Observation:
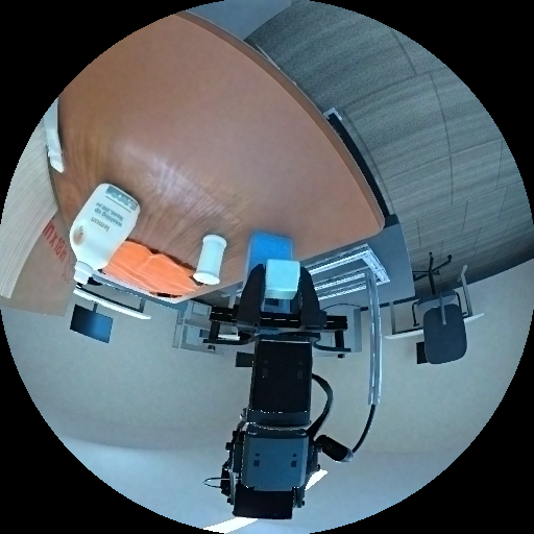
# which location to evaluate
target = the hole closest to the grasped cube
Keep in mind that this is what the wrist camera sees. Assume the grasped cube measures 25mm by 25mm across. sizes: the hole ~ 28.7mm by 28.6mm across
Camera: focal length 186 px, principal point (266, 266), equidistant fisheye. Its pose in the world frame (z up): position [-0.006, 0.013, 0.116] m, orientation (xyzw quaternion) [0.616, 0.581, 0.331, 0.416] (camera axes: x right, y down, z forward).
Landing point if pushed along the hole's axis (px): (274, 290)
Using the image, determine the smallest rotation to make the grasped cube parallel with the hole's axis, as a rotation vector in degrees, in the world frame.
[-1, -2, -14]
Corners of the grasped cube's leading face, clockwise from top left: (266, 270), (294, 272), (294, 300), (264, 298)
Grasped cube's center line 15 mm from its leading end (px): (281, 278)
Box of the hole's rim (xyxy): [252, 272, 284, 306]
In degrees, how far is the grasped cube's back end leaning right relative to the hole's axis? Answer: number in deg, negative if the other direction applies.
-14
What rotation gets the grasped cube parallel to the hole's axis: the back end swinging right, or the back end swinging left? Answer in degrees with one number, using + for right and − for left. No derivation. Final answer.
+14
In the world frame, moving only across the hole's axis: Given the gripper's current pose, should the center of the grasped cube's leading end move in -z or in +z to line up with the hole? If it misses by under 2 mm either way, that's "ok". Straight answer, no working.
ok
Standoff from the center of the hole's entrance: 1.65 cm
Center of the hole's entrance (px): (269, 289)
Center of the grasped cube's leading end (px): (280, 285)
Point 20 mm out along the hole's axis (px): (275, 282)
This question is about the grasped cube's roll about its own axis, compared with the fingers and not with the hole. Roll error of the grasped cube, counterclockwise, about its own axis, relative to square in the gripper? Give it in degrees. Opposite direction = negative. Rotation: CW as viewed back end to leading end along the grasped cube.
+1
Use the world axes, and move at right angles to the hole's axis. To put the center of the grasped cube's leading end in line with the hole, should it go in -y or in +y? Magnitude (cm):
0.45 cm -y
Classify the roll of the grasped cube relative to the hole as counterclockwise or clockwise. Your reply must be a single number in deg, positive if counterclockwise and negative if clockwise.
+1
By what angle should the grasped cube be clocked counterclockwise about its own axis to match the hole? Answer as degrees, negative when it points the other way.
-1
